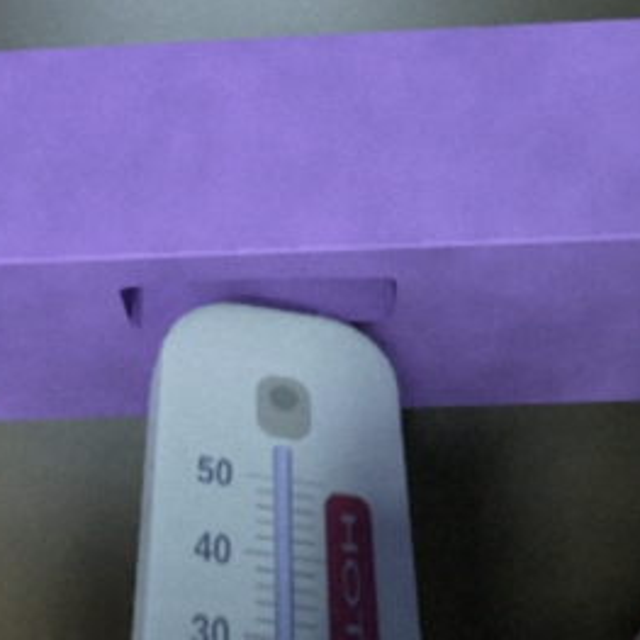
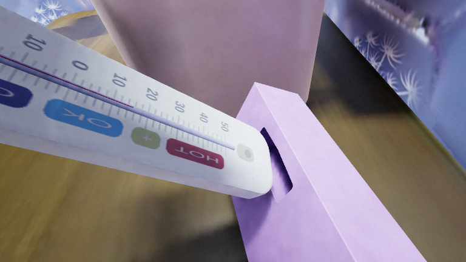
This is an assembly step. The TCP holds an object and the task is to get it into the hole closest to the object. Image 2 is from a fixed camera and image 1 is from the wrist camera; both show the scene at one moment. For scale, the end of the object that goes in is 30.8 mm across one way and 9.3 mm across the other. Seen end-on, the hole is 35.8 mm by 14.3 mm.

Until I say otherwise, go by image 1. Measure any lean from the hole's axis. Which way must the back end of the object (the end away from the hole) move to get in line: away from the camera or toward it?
Away from the camera
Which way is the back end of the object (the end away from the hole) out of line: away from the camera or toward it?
Toward it
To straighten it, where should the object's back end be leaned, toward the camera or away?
It should be leaned away from the camera.
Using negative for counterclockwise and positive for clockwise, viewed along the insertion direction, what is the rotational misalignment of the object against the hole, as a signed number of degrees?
+17°
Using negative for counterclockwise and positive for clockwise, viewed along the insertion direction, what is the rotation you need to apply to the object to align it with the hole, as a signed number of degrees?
-17°
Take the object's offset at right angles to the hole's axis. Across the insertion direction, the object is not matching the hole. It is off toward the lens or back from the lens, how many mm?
Back from the lens, 1.6 mm.
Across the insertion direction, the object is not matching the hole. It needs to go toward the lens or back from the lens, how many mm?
Toward the lens, 1.6 mm.
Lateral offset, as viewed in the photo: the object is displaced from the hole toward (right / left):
Right
